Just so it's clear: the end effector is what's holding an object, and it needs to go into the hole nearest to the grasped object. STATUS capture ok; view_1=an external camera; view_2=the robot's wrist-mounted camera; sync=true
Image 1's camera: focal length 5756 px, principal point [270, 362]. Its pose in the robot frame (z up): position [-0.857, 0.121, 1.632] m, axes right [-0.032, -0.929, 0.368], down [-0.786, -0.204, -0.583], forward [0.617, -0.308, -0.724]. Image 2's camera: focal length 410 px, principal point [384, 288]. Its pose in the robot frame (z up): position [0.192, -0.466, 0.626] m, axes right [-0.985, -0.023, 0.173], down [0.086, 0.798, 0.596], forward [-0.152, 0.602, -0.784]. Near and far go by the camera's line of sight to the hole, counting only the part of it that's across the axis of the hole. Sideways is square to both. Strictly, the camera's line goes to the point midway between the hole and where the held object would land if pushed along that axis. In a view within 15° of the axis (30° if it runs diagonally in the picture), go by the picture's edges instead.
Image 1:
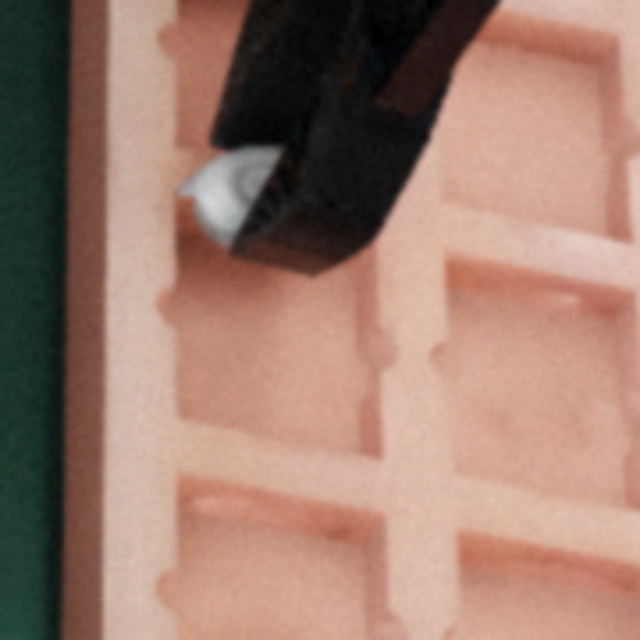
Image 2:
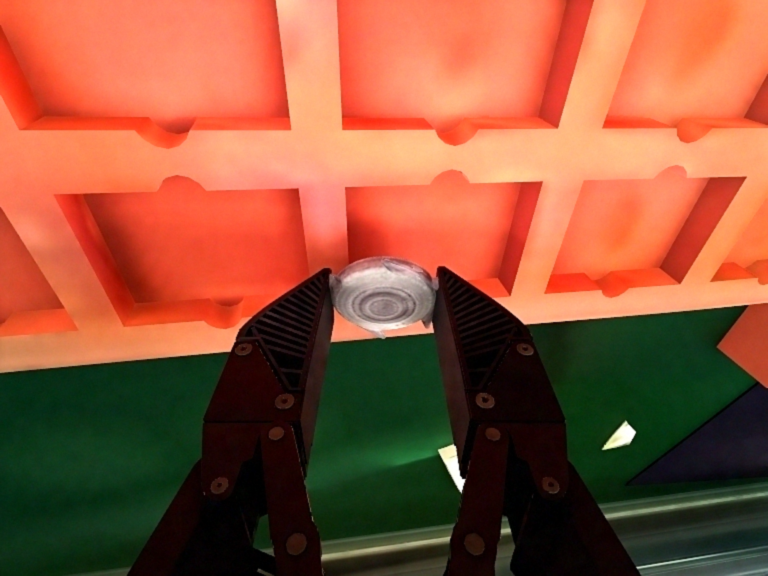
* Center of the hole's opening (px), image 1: [277, 326]
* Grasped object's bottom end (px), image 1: [267, 214]
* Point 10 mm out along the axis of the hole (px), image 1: [291, 304]
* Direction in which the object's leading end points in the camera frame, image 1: [-0.10, 0.73, 0.67]
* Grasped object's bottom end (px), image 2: [383, 287]
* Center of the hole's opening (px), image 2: [439, 248]
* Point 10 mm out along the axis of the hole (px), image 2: [445, 261]
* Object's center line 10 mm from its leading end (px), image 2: [383, 307]
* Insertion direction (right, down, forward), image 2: [-0.17, -0.60, 0.78]
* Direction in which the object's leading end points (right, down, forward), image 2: [0.00, -0.79, 0.61]
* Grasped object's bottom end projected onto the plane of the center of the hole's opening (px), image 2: [378, 268]
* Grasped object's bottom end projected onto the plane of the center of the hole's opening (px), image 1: [248, 245]
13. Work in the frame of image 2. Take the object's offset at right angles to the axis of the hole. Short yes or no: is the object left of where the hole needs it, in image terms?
Yes
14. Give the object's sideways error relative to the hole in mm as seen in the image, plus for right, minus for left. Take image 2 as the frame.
-28.0 mm
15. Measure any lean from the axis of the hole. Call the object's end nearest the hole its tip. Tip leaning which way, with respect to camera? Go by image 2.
Toward the camera.
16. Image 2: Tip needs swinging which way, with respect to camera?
Away from the camera.
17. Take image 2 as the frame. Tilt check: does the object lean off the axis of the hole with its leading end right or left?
Right
